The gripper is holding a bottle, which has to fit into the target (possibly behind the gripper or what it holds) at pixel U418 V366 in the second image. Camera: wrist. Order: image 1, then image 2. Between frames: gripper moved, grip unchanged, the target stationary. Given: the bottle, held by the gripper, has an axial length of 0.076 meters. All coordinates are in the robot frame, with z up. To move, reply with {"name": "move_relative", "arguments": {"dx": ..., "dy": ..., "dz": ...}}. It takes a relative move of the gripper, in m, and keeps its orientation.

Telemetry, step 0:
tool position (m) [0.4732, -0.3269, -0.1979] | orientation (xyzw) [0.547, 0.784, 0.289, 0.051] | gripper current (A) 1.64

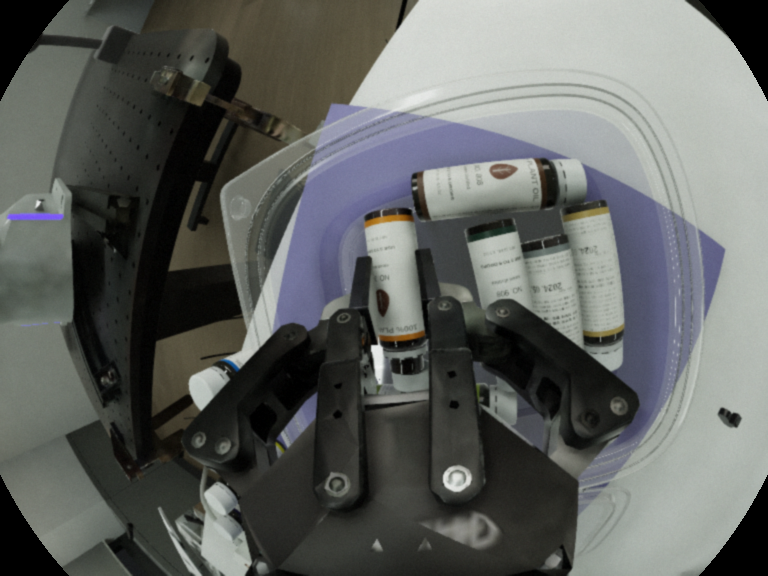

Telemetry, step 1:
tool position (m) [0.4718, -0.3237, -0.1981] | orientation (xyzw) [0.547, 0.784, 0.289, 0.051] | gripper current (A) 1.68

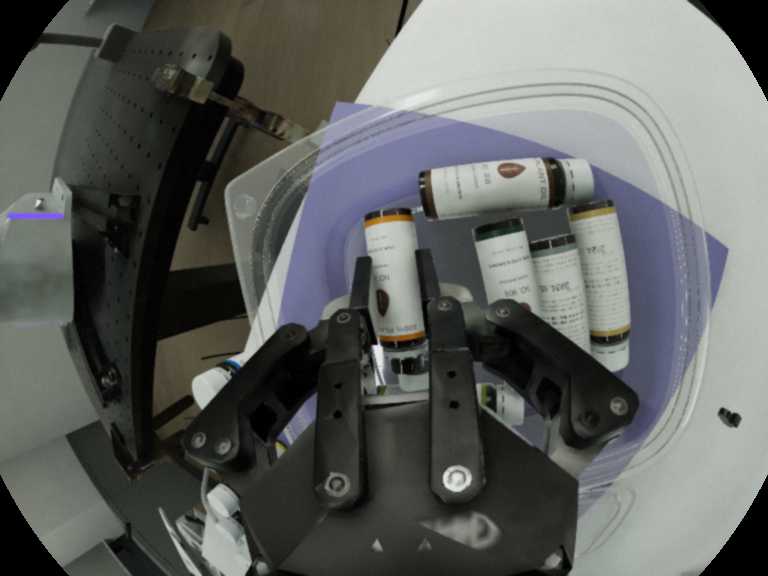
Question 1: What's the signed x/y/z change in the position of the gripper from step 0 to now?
[-0.0014, 0.0032, -0.0002]
